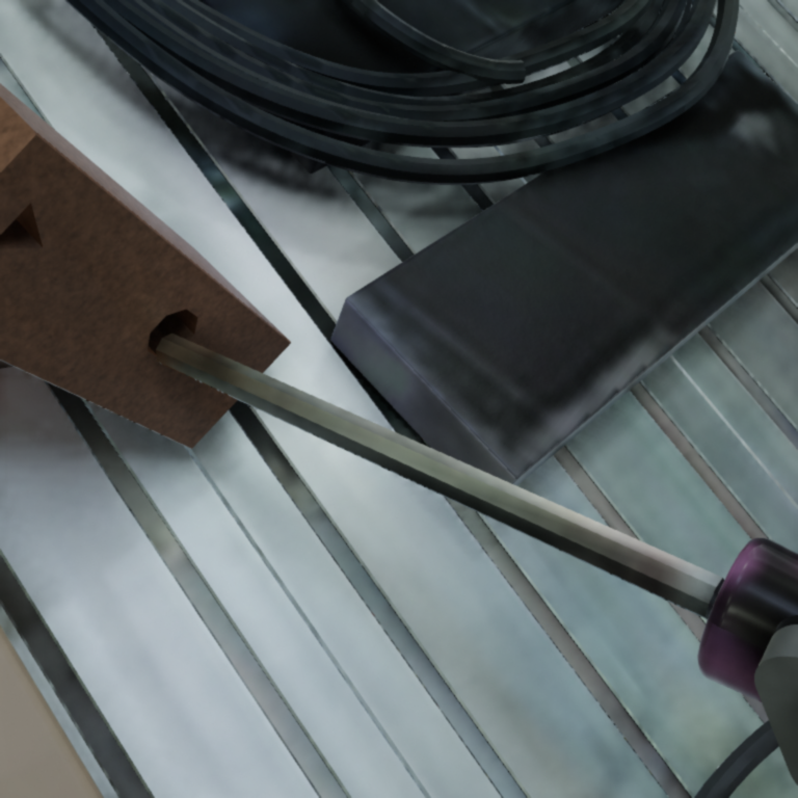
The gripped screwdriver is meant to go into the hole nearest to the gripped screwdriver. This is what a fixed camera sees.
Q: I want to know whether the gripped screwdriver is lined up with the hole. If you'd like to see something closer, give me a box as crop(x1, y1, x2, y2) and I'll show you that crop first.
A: crop(110, 250, 380, 520)
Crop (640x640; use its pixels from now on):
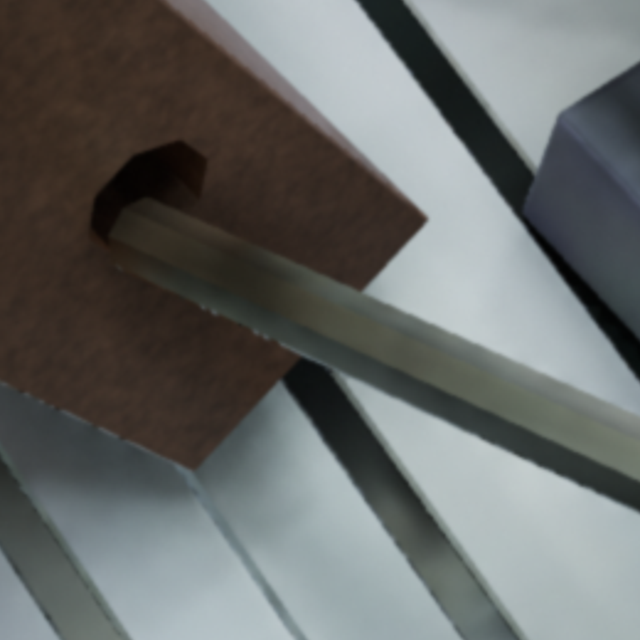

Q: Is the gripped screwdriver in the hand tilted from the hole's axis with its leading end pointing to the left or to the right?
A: Left

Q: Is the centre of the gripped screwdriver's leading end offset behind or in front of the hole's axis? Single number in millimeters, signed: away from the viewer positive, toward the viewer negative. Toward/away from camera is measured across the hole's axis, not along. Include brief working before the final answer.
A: Leading end at (137, 235), hole at (148, 198)
Gap along the axis ≈ 1.3 mm
Pushed straight in, it lands at (127, 224)
Its miss has a component of 5.1 px away from the viewer
Scale that way ≈ 7.88 px/mm
Offset = 5.1 / 7.88 = 0.6 mm
So: 0.6

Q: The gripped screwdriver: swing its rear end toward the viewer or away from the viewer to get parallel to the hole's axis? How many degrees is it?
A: 9 degrees away
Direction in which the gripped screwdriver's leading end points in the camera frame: [-0.81, -0.34, 0.48]
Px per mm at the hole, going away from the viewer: 7.9
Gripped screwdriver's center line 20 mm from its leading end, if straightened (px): (301, 409)
